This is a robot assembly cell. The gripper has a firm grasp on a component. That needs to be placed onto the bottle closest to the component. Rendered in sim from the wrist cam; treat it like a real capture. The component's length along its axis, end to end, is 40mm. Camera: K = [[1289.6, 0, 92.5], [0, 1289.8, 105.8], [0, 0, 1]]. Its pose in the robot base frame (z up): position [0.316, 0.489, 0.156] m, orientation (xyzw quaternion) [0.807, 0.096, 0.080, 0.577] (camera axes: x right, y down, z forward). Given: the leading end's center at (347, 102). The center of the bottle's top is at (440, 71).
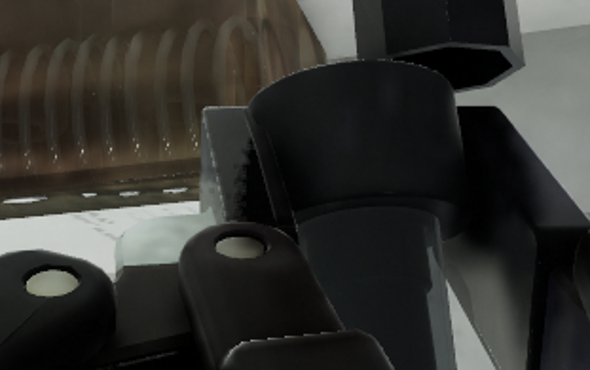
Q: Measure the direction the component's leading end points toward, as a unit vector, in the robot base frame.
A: [0.01, -0.10, -1.00]
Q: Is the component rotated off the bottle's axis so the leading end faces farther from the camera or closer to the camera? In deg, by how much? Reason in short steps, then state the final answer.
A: If it were straight, the component would be seen about 72° from end-on
It's seen about 66° from end-on
Its rear end leans 72 - 66 = 6° closer to the camera, so its leading end points farther from the camera
Answer: 6 degrees farther
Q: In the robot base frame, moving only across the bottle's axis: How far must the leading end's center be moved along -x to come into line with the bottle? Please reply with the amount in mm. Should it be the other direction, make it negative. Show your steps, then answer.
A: Move right ≈ 11.8 mm, along [0.88, 0.48, 0.00]
Move farther from the camera ≈ 4.5 mm, along [0.48, -0.88, 0.00]
x: 11.8 × 0.88 + 4.5 × 0.48 = 12.5 mm
Answer: -12.5
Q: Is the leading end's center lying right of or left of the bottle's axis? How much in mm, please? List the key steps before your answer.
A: Leading end at (347, 102), bottle at (440, 71)
Gap along the axis ≈ 4.5 mm
Pushed straight on, it lands at (345, 69)
Its miss has a component of 94.7 px left
Scale that way ≈ 8.0 px/mm
Offset = 94.7 / 8.0 = 11.8 mm
Answer: 11.8 mm left
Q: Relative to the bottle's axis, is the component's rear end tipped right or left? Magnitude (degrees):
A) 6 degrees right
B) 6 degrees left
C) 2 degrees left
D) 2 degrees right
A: D
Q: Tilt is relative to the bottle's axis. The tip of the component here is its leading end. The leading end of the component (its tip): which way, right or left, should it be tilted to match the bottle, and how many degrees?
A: Right, 2°
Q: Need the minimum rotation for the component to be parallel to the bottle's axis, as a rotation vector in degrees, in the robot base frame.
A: [6, 1, 0]
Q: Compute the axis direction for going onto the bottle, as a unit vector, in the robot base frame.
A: [0.00, 0.00, -1.00]
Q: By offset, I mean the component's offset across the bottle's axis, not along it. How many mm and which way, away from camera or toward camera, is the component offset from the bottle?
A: 4.5 mm toward the camera.
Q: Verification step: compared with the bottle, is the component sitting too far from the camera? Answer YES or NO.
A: NO
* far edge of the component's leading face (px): (355, 140)
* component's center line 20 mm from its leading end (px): (367, 253)
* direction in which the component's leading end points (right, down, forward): [-0.03, -0.91, 0.41]
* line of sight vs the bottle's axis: 71 degrees
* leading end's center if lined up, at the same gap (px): (444, 104)
